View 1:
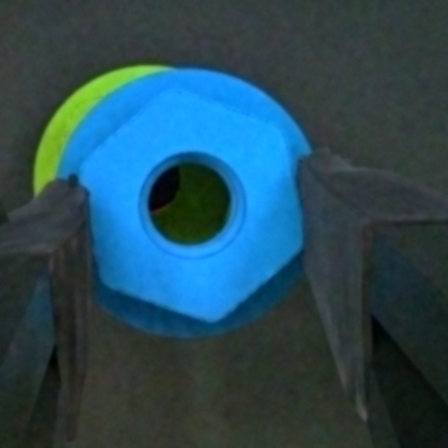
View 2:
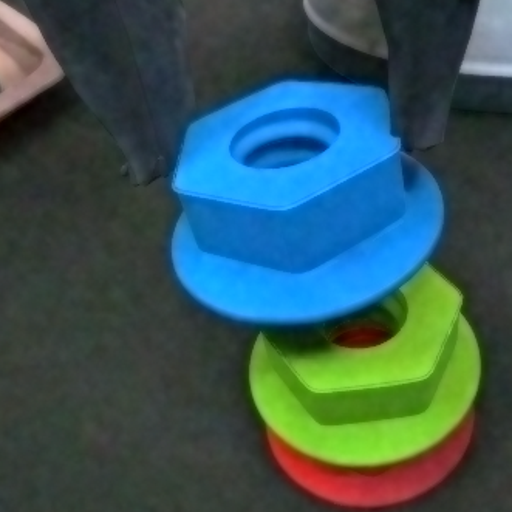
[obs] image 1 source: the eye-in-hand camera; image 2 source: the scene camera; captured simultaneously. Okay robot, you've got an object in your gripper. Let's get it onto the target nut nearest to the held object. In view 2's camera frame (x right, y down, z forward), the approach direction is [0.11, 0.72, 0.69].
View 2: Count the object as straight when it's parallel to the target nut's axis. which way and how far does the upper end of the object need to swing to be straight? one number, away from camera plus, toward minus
-3°
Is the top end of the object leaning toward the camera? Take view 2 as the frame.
No
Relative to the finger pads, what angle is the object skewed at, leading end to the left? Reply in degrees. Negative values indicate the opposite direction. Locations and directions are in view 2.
0
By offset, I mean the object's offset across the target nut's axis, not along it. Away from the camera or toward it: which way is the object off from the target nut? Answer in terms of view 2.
away
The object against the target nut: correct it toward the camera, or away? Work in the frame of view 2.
toward the camera
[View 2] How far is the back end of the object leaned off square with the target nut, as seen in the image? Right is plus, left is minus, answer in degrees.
-4°
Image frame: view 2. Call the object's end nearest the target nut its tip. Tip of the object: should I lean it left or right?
Left.
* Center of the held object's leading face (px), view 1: (186, 203)
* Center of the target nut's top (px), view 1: (143, 178)
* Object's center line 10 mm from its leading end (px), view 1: (191, 205)
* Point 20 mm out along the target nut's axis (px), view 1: (132, 172)
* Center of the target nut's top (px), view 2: (359, 308)
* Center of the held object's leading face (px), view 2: (306, 224)
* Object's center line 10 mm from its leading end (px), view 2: (289, 157)
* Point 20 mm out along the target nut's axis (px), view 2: (348, 190)
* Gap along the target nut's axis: 0.0116 m
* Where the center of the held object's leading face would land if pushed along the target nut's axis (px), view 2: (316, 286)
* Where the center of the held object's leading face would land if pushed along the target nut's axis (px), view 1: (189, 204)
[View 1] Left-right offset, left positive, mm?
-6.3 mm
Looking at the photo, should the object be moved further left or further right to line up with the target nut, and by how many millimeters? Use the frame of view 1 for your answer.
Further left, 6.3 mm
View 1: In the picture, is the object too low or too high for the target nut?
It's too low in the picture.
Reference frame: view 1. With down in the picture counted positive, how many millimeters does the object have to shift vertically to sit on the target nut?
-3.6 mm
